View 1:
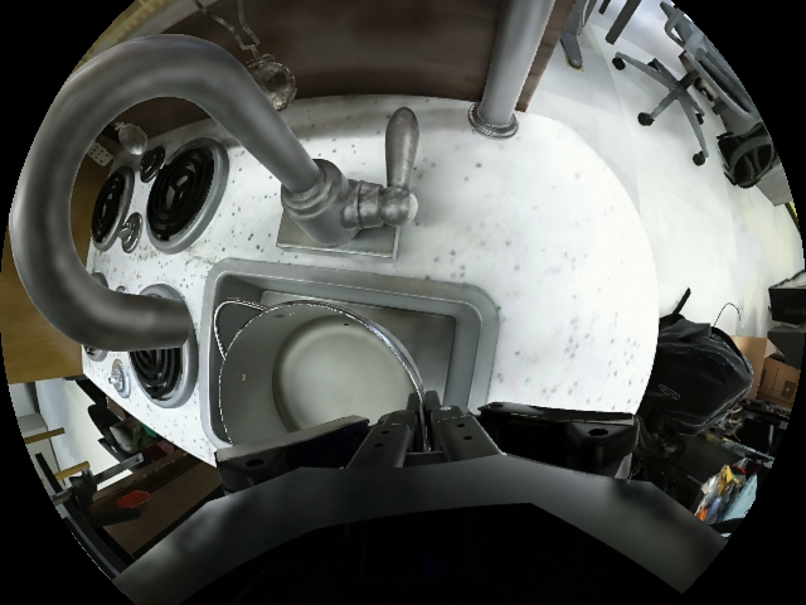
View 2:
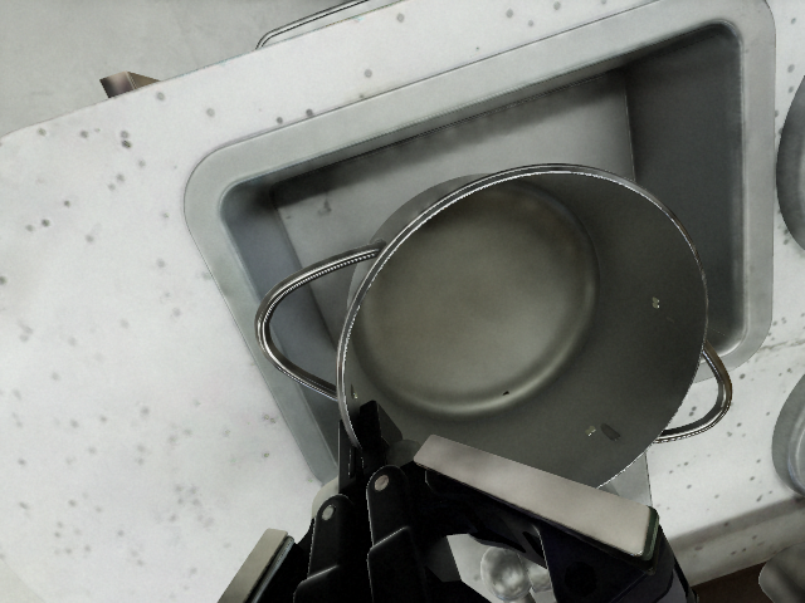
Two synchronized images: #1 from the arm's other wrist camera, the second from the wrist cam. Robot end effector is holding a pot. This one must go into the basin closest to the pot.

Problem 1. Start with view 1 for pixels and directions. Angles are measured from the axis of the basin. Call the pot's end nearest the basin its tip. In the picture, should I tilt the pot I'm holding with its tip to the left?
Yes
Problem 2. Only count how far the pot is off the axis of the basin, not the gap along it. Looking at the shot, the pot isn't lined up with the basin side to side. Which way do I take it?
Left
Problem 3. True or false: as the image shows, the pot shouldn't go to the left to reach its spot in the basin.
False
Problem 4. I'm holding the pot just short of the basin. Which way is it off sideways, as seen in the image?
Right.
